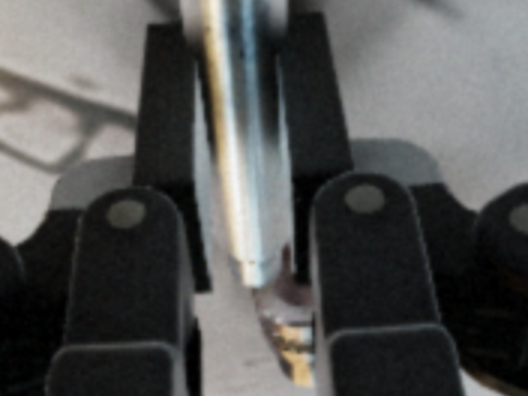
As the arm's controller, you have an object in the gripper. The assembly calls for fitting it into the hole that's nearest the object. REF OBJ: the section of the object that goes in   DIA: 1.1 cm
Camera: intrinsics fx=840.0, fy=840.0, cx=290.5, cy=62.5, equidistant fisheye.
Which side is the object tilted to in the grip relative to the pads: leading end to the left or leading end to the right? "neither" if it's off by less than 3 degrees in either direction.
neither
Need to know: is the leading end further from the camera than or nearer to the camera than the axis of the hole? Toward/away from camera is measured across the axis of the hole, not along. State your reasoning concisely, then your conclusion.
Leading end at (255, 263), hole at (301, 280)
Gap along the axis ≈ 5.5 mm
Pushed straight in, it lands at (259, 276)
Its miss has a component of 12.6 px further from the camera
Scale that way ≈ 4.02 px/mm
Offset = 12.6 / 4.02 = 3.1 mm
=> Further
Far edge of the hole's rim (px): (296, 256)
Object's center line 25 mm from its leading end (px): (249, 193)
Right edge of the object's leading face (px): (281, 259)
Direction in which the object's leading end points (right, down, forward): [0.01, 0.71, 0.71]
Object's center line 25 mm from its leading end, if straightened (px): (238, 194)
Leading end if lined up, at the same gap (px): (299, 267)
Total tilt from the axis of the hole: 5 degrees
